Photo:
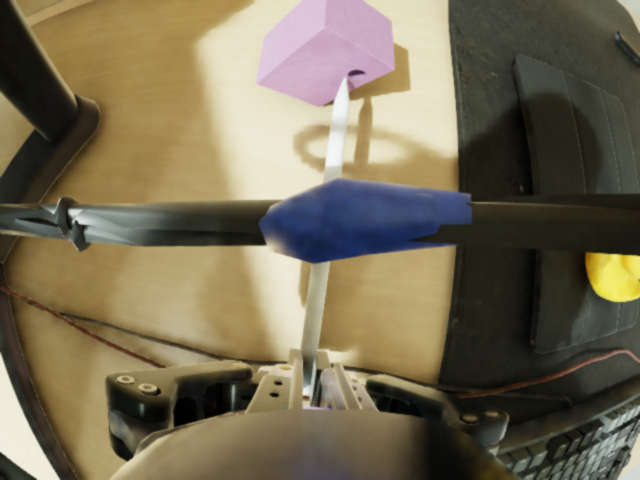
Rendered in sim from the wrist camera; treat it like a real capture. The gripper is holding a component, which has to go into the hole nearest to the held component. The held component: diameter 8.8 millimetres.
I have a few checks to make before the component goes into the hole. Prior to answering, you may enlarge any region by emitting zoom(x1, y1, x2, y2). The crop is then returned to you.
zoom(300, 40, 400, 140)
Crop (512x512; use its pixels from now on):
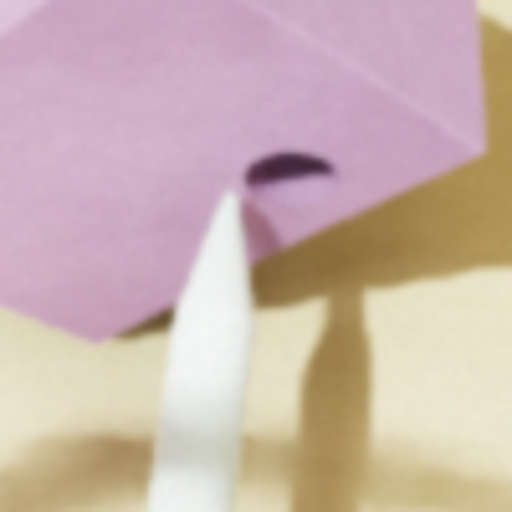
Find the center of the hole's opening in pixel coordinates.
[292, 179]
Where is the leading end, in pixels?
[231, 194]
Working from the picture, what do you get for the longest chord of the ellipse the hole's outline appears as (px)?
96 px
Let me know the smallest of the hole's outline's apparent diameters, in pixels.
52 px
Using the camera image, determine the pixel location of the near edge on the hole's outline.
[294, 152]
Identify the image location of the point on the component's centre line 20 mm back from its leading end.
[212, 345]
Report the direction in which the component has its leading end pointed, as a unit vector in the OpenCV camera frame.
[0.13, -0.99, 0.03]
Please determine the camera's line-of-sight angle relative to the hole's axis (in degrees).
55°
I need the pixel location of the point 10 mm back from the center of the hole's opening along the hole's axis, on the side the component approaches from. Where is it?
[291, 252]
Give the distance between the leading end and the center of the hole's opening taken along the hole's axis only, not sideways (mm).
2 mm
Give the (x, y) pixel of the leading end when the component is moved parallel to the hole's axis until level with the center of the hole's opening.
[231, 183]
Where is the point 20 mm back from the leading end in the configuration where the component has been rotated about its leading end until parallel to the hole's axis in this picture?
[226, 344]
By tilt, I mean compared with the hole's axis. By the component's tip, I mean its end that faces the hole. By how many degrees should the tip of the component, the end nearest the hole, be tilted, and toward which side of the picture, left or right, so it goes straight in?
4° to the left
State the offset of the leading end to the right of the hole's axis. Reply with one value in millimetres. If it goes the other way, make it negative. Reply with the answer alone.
-7
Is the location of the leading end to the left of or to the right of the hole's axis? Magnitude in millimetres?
left, 7 mm
